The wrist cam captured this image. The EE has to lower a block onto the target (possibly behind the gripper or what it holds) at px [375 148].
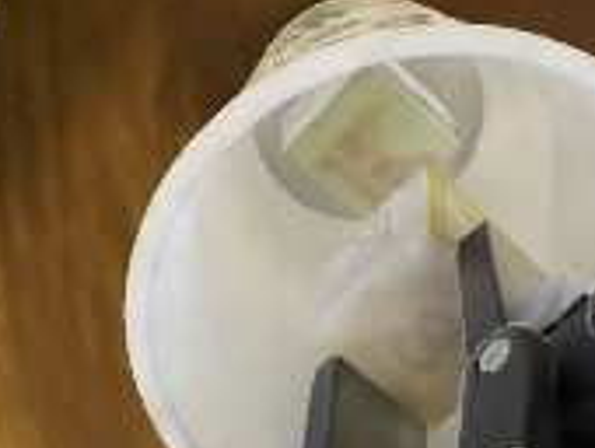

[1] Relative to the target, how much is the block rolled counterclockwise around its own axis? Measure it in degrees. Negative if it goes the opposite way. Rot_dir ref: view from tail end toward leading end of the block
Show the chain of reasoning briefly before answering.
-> Across its leading end, its midline runs from (376, 304) to (483, 209)
Matched to the target, that would run from (376, 305) to (482, 209)
So it's rolled about 0°
Final answer: 0
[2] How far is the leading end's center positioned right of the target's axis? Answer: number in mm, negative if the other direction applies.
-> 2.9
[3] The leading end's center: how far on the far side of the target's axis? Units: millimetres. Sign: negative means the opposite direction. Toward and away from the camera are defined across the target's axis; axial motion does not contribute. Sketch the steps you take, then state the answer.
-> Leading end at (428, 258), target at (375, 148)
Gap along the axis ≈ 32.9 mm
Pushed straight on, it lands at (404, 194)
Its miss has a component of 52.6 px farther from the camera
Scale that way ≈ 4.13 px/mm
Offset = 52.6 / 4.13 = 12.7 mm
Final answer: 12.7
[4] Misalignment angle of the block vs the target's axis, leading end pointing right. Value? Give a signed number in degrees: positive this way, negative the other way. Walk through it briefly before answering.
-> Leading end at (428, 258)
20 mm back along its center line: (429, 311)
If it were straight, that would be at (446, 309)
The difference has a component of 17.5 px left
At about 5.73 px/mm, that's 17.5 / 5.73 = 3.1 mm
Its tail end leans asin(3.1 / 20) = 9° that way, so its leading end points right
Final answer: 9
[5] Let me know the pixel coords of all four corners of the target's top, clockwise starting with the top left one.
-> (373, 55), (470, 142), (378, 235), (279, 156)
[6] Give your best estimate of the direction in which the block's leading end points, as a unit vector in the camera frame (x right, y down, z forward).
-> [-0.06, -0.52, 0.85]
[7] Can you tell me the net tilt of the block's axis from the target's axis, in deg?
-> 9°
